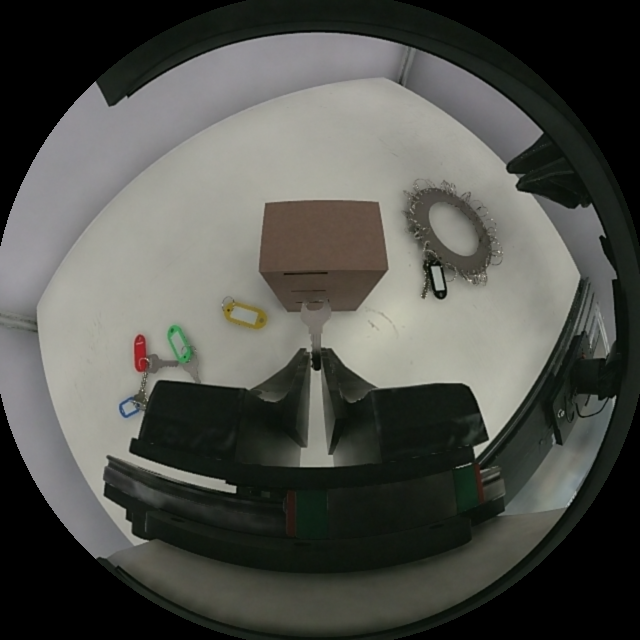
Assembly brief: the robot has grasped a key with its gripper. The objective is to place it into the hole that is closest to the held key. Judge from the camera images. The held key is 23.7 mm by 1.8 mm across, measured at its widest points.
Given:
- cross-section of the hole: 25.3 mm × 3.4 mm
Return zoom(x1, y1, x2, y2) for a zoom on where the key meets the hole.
zoom(250, 280, 370, 400)
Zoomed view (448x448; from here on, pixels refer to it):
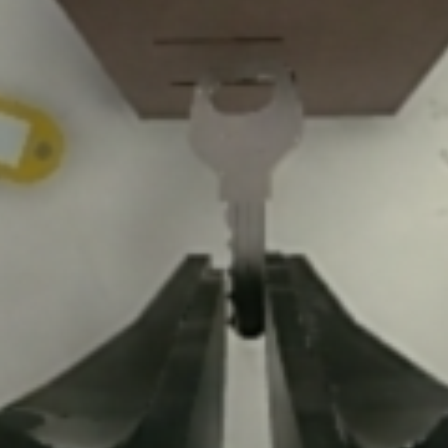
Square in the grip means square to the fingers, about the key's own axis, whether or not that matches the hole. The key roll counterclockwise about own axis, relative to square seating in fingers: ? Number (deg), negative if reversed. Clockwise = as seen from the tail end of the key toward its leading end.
27
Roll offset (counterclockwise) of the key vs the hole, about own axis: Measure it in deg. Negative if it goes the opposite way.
27
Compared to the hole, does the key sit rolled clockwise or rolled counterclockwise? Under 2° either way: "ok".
Counterclockwise
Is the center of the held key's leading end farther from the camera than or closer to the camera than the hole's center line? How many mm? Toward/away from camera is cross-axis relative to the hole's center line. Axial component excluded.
Can't tell exactly from this view: probably between 10.0 mm closer and 1.0 mm farther. I'd look again from closer, or from another side.
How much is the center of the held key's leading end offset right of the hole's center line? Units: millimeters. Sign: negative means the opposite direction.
5.0
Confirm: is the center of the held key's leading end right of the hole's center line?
Yes
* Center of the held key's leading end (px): [243, 65]
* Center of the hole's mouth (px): [217, 40]
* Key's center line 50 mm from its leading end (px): [247, 333]
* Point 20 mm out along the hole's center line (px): [217, 144]
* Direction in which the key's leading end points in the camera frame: [-0.01, -0.99, 0.15]
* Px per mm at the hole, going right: 5.2
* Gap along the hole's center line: 5.1 mm
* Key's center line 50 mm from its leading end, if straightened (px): [247, 334]
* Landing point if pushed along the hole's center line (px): [243, 39]
